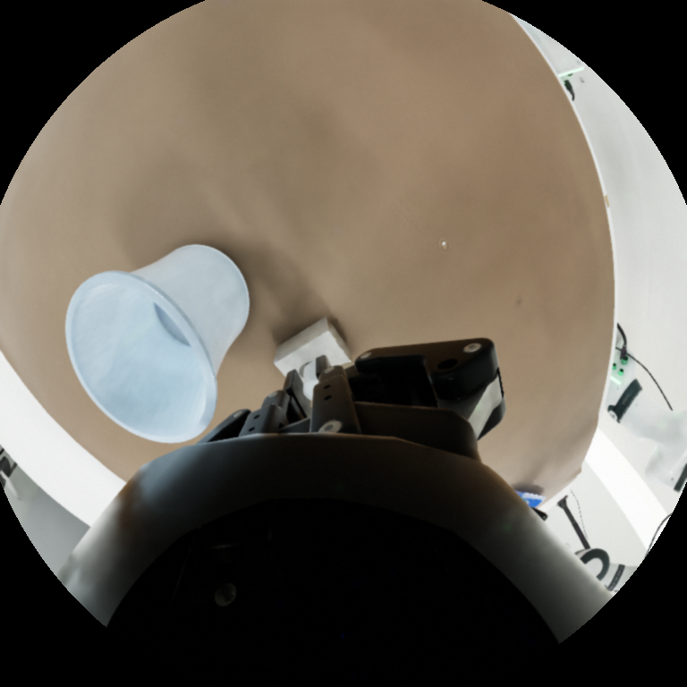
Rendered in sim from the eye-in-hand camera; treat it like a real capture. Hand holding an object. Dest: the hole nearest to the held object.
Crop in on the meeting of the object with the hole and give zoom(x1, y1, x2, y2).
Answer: zoom(260, 340, 360, 440)
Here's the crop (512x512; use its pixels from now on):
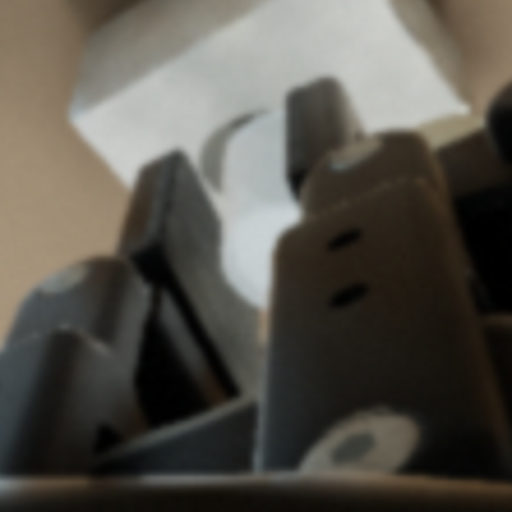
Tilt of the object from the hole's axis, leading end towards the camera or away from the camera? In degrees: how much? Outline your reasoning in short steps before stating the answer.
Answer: If it were straight, the object would be seen about 34° from end-on
It's seen about 19° from end-on
Its back end leans 34 - 19 = 15° towards the camera, so its leading end points away from the camera
=> Away, 15 degrees
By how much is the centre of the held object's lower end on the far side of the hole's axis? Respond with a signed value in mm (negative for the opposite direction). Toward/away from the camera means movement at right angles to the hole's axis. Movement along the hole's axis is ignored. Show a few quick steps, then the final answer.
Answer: Leading end at (283, 162), hole at (263, 163)
Gap along the axis ≈ 2.9 mm
Pushed straight in, it lands at (283, 150)
Its miss has a component of 11.5 px towards the camera
Scale that way ≈ 6.01 px/mm
Offset = 11.5 / 6.01 = 1.9 mm
=> -1.9
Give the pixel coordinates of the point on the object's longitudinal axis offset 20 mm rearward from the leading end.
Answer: (287, 214)
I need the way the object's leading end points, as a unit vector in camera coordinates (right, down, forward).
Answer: [-0.13, -0.21, 0.97]
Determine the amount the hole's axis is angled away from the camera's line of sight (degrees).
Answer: 34 degrees
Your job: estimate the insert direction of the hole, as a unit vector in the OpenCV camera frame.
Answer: [-0.12, -0.46, 0.88]
